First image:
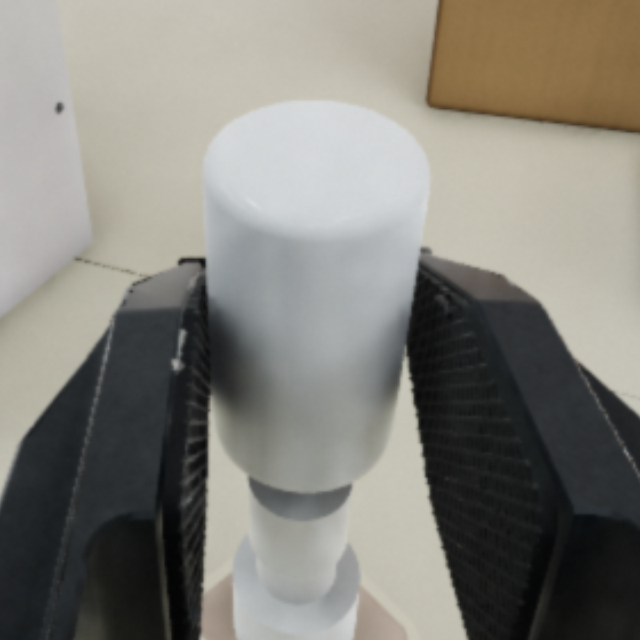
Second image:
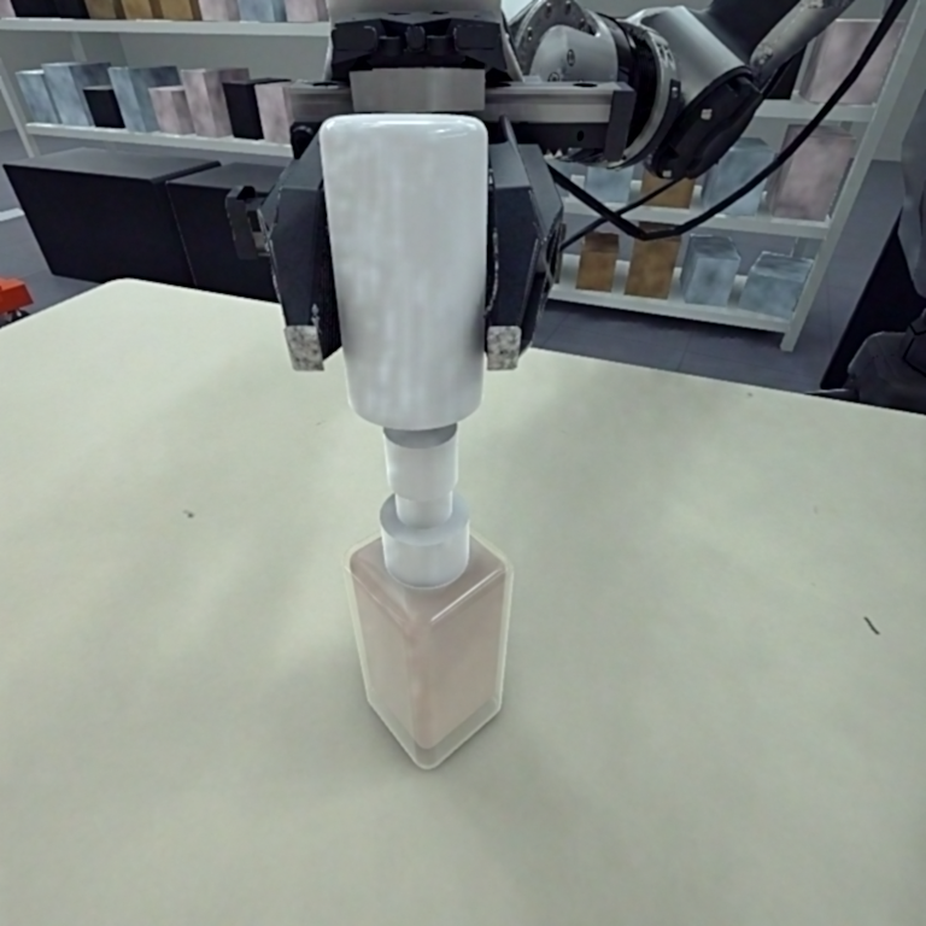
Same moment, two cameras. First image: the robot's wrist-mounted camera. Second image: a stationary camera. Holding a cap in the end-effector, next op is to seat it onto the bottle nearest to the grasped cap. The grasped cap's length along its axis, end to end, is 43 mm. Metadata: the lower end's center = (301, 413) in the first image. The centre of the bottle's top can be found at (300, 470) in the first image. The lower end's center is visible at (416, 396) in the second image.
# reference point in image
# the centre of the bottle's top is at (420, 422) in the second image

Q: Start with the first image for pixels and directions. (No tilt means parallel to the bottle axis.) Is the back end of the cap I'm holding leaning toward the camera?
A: Yes.
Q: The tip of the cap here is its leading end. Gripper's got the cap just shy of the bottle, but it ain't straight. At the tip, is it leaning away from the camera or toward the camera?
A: Away
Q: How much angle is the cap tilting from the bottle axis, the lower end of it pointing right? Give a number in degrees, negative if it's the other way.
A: 0
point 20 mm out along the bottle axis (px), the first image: (304, 365)
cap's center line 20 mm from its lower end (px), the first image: (307, 308)
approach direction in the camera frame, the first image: [0.02, 0.83, 0.56]
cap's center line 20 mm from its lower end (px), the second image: (411, 284)
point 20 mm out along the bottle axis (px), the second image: (415, 325)
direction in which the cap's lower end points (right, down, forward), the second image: [-0.01, 0.83, 0.56]
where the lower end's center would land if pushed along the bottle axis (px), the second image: (418, 432)
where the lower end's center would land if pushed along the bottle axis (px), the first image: (300, 452)
